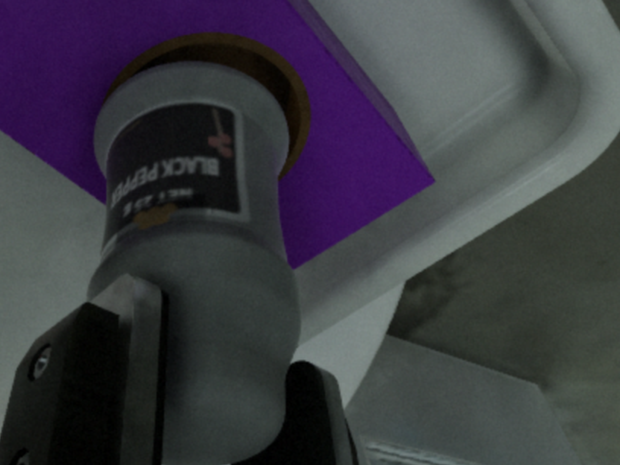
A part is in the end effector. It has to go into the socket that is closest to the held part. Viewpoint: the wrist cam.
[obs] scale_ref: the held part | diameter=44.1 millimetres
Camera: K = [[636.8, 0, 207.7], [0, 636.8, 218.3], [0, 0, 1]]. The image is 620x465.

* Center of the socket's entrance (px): (206,131)
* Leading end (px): (191,141)
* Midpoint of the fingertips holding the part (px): (199,348)
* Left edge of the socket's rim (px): (111,146)
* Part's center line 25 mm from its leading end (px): (192,221)
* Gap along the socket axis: 4.3 mm
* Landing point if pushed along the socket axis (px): (190,130)

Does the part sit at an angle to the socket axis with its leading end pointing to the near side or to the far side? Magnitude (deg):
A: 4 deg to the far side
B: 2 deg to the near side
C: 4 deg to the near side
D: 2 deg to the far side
C

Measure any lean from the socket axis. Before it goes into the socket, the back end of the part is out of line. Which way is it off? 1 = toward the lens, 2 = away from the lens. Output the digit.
2

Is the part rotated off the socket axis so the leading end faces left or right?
Right

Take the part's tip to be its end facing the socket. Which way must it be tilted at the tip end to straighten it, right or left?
left

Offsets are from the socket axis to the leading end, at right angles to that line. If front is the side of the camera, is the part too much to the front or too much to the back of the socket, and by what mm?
Too much to the front, 1.0 mm.

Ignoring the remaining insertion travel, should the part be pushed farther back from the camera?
Yes.
